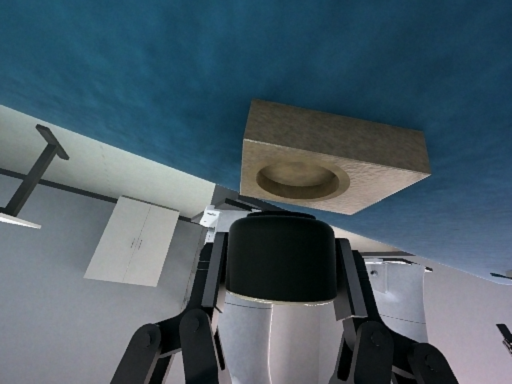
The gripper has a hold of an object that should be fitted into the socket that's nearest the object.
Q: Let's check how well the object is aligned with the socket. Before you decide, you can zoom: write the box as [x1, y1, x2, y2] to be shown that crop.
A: [150, 60, 440, 350]
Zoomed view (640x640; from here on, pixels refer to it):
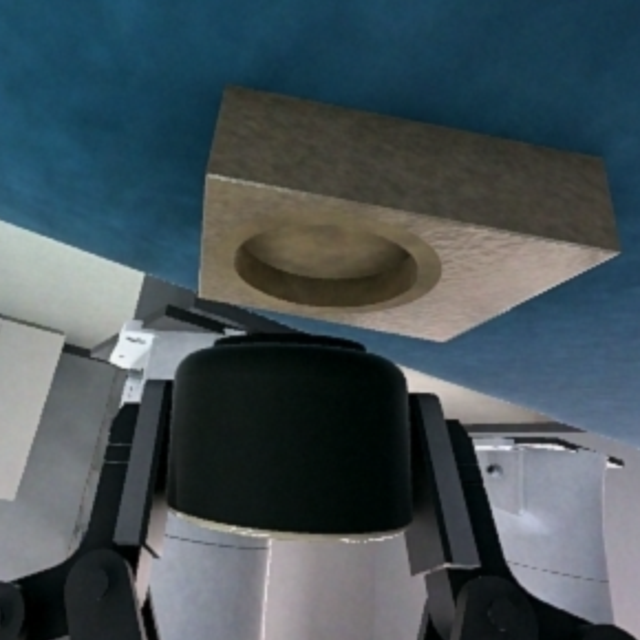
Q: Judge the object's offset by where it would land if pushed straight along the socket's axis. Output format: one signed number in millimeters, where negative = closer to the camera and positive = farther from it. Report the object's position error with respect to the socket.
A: -25.0
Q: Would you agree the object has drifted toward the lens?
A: Yes
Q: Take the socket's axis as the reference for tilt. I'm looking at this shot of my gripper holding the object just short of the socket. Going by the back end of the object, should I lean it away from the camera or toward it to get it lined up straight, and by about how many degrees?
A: Toward the camera, 8°
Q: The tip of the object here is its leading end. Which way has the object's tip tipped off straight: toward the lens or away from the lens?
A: Toward the lens, by 8°.
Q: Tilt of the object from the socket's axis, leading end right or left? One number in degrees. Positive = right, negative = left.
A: -5
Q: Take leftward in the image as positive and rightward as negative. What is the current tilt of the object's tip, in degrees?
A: 5°
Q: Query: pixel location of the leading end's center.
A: [288, 346]
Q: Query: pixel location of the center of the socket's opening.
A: [321, 273]
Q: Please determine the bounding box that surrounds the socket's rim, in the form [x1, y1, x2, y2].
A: [233, 224, 418, 307]
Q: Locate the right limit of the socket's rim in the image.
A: [416, 281]
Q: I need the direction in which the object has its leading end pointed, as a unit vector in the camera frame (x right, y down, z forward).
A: [0.05, -0.96, 0.27]
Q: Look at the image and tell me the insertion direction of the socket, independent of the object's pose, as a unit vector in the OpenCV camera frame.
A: [0.16, -0.91, 0.38]
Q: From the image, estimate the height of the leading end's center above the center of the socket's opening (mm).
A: 34.8 mm
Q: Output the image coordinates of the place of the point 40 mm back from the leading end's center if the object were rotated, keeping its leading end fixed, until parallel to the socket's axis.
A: [269, 512]
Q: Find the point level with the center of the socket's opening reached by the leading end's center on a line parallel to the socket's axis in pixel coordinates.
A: [300, 234]
